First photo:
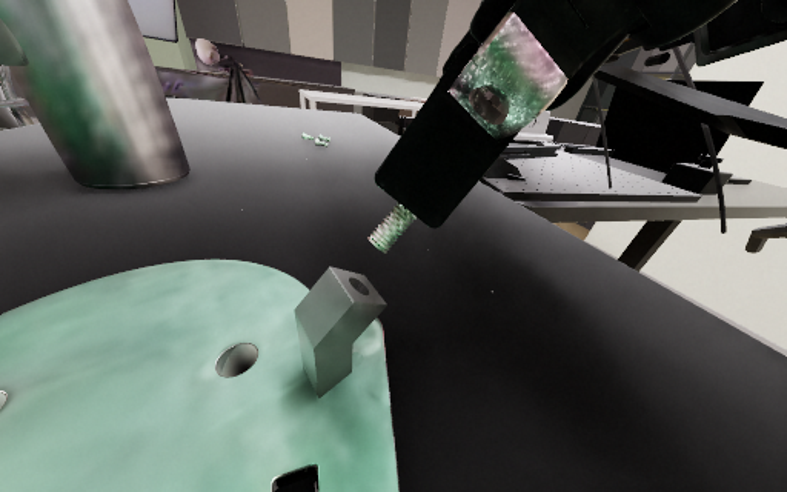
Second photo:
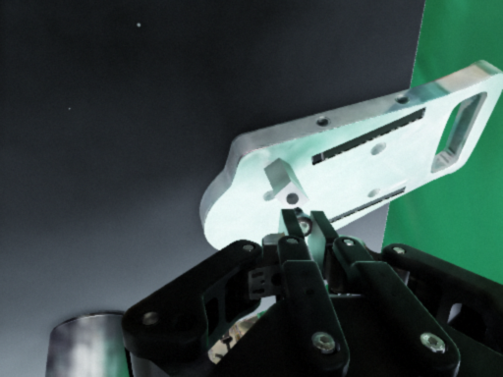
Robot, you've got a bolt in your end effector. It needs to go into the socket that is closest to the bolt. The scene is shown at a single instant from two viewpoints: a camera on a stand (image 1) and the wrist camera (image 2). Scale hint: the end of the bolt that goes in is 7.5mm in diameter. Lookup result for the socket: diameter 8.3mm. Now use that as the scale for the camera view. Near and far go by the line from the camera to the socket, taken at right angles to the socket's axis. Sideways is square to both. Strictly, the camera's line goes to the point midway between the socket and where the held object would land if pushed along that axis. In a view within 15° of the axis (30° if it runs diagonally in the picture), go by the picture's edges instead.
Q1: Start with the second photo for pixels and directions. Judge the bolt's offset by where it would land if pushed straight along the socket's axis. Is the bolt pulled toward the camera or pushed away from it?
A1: pushed
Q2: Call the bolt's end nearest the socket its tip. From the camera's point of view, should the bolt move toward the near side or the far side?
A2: Toward the near side.
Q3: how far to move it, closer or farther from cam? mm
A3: closer, 5 mm
